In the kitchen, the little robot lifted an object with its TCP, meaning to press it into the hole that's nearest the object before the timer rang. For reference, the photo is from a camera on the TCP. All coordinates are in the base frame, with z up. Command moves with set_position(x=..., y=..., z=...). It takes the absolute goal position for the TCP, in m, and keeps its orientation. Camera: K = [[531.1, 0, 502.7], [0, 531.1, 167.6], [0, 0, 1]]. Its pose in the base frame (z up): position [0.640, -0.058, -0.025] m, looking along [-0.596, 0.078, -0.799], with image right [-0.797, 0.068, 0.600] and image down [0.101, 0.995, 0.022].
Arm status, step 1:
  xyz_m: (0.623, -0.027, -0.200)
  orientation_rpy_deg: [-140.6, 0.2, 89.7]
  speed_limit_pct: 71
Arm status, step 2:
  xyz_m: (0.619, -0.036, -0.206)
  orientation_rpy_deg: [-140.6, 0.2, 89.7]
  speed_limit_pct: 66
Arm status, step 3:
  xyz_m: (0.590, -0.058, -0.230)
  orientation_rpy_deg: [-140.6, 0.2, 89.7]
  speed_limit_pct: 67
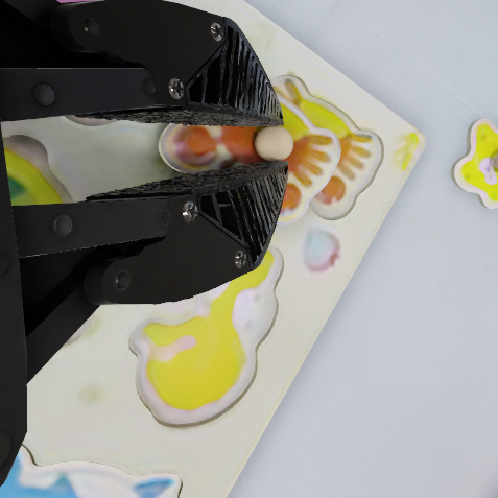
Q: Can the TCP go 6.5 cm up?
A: set_position(x=0.590, y=-0.058, z=-0.165)
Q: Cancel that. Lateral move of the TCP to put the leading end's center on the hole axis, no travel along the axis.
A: set_position(x=0.566, y=-0.055, z=-0.230)
